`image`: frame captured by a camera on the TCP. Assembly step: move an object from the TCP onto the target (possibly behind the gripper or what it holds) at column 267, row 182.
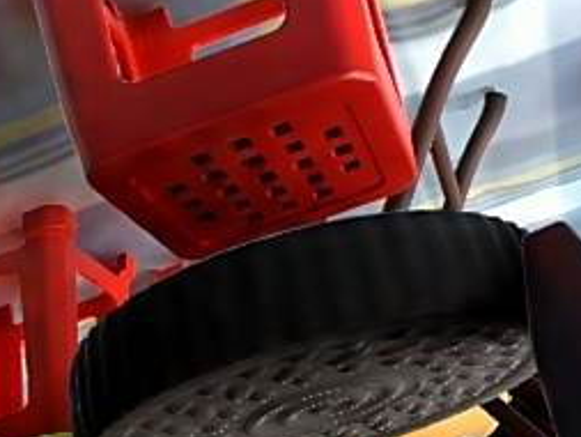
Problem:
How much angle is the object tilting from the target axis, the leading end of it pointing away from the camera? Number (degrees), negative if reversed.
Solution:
+0.7

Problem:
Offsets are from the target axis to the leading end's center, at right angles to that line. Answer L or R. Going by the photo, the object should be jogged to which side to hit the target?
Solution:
L

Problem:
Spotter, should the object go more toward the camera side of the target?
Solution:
Yes

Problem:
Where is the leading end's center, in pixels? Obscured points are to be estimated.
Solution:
(308, 319)

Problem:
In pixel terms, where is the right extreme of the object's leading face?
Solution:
(539, 257)

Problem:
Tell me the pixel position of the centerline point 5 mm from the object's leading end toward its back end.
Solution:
(322, 372)

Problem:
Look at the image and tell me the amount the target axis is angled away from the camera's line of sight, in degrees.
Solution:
64.3°

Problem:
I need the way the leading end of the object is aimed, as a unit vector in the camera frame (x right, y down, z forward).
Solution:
[-0.22, -0.78, 0.59]

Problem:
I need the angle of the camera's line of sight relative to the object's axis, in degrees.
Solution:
72.4°

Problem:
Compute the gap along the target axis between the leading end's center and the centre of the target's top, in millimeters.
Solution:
12.3 mm

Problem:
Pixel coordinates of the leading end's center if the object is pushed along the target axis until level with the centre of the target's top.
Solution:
(278, 202)

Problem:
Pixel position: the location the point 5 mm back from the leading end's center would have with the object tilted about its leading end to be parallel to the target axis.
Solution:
(322, 372)

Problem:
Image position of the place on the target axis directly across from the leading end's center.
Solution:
(298, 303)

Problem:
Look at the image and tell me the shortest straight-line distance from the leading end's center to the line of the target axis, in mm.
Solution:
5.3 mm
